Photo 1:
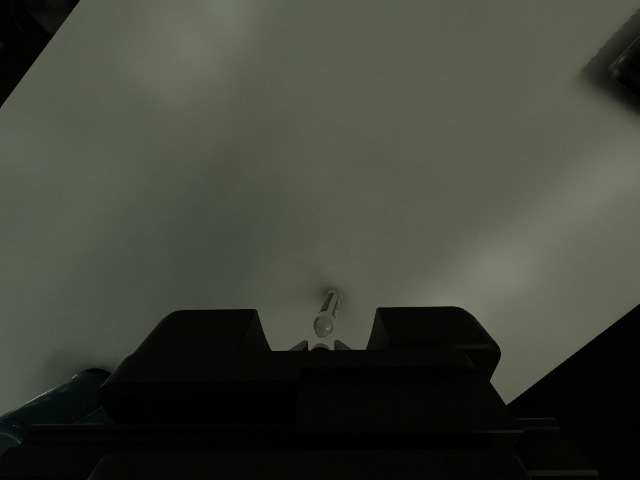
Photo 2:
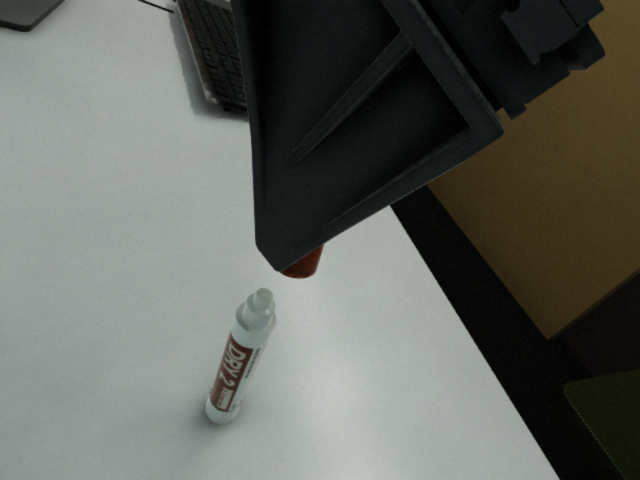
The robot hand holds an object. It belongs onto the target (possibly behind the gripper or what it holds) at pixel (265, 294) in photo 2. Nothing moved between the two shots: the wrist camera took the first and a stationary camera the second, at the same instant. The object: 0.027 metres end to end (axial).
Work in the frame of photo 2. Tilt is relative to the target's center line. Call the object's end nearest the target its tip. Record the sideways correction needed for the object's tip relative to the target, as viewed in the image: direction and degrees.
Left, 11.7°

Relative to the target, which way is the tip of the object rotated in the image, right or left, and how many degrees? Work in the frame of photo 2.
Right, 11.7 degrees

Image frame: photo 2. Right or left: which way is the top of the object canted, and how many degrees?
Left, 11.7 degrees

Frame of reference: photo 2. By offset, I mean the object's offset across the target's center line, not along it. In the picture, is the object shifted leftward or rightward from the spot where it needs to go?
It's shifted rightward.

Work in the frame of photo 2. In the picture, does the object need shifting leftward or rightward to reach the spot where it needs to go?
It needs shifting leftward.

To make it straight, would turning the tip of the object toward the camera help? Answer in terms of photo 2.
No

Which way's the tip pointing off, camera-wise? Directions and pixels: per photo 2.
Toward the camera.

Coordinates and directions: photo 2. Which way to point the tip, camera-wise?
Away from the camera.
